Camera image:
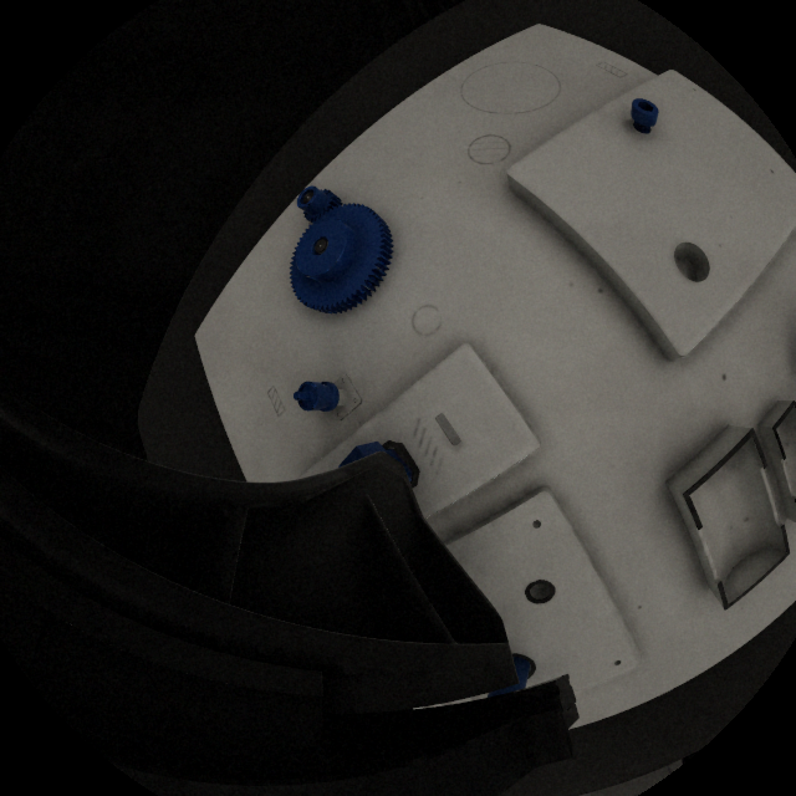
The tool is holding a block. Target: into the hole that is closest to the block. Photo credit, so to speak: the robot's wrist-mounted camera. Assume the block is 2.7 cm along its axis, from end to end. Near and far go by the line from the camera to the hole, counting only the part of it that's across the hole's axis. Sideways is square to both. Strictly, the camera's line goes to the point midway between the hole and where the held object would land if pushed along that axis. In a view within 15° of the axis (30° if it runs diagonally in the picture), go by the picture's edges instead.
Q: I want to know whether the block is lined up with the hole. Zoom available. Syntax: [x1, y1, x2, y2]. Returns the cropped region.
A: [350, 370, 480, 500]
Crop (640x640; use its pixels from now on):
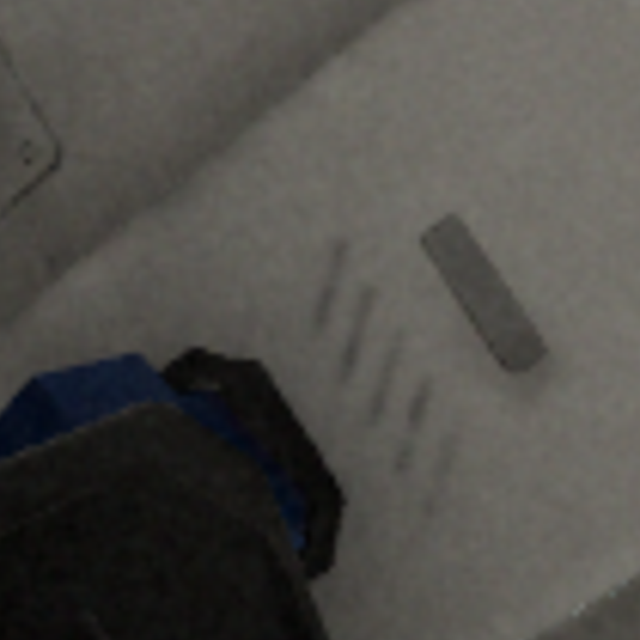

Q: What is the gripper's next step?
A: It's lined up and straight, so slide it straight in.

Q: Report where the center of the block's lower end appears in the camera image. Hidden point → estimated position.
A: x=229, y=469

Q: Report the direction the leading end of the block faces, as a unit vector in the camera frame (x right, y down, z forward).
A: [0.42, 0.01, 0.91]

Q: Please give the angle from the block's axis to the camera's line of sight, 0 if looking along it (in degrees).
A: 27°

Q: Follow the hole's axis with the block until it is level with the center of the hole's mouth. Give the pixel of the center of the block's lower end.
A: x=237, y=467

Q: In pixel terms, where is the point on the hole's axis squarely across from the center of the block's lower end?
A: x=233, y=475
